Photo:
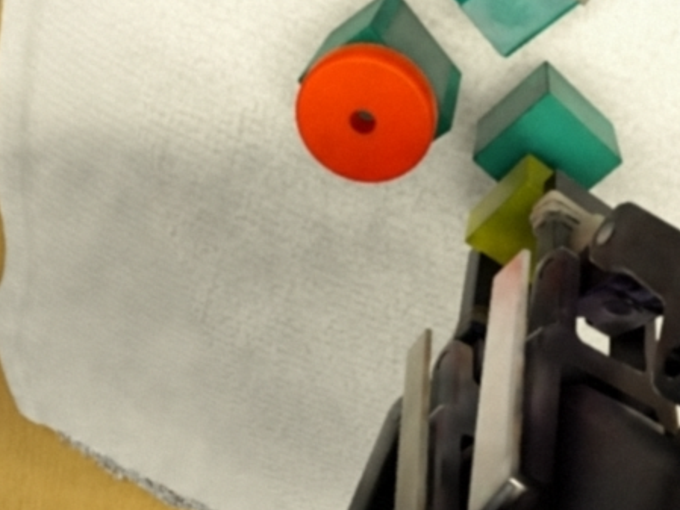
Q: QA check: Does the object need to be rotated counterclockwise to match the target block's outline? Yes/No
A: No
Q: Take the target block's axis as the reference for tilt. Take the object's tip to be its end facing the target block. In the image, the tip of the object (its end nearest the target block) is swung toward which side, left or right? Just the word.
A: right
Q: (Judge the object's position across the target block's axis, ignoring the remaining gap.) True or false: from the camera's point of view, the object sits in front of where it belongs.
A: False
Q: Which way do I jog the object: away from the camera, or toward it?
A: toward
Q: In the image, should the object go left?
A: No
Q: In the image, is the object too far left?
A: Yes
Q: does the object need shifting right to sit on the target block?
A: yes
